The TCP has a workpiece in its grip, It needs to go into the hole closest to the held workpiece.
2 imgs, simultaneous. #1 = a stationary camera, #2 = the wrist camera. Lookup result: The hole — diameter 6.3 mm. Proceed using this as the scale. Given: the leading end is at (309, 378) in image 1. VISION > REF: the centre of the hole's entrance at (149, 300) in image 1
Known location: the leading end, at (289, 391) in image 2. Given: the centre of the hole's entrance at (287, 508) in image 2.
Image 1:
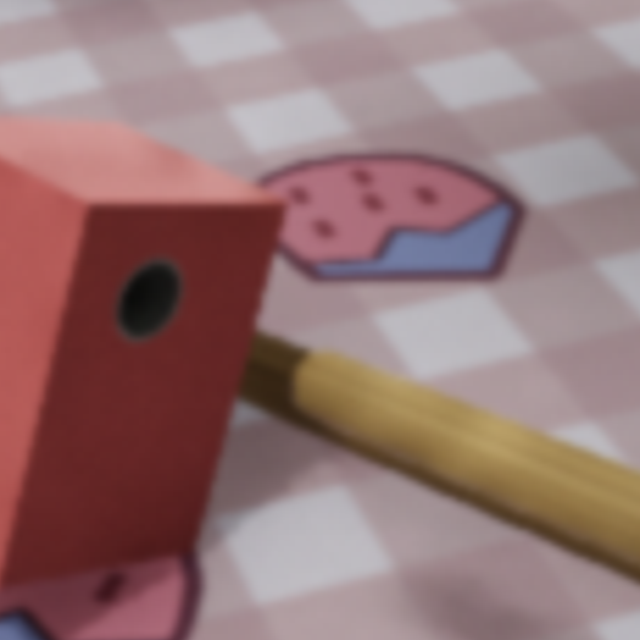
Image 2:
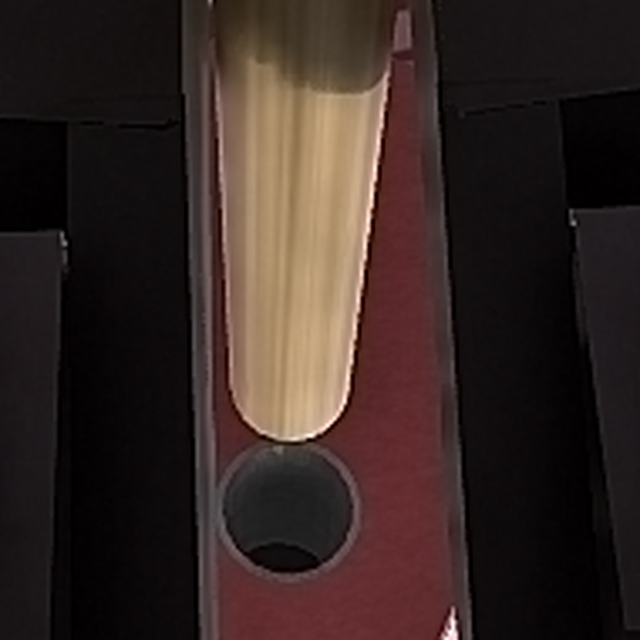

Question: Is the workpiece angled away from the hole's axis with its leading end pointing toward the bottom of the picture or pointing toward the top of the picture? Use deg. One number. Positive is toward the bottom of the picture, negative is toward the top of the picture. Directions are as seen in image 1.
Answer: +4
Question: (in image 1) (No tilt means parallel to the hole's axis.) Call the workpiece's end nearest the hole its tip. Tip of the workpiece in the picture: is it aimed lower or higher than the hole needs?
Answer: lower
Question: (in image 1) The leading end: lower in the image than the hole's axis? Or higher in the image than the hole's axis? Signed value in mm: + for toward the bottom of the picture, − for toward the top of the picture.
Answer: -1
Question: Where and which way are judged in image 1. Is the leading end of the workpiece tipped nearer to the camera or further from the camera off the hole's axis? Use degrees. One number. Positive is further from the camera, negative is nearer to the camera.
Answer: +3
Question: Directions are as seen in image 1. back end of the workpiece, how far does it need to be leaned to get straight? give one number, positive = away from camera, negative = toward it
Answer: +3°
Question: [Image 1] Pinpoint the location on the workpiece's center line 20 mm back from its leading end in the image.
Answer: (527, 469)
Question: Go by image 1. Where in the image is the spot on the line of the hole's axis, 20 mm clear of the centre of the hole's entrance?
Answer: (332, 398)
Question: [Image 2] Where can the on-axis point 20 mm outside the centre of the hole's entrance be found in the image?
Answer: (301, 361)
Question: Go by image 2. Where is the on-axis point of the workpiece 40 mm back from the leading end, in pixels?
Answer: (302, 67)
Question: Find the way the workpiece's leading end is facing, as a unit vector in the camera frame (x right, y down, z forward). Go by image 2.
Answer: [0.02, 0.47, 0.88]
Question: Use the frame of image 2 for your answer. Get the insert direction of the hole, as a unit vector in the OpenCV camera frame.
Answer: [0.00, 0.54, 0.84]
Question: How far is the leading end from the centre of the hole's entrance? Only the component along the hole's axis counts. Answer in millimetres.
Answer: 17 mm
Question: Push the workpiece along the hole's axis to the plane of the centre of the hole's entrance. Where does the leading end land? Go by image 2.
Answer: (278, 515)
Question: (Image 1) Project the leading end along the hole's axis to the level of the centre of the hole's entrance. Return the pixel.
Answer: (153, 294)
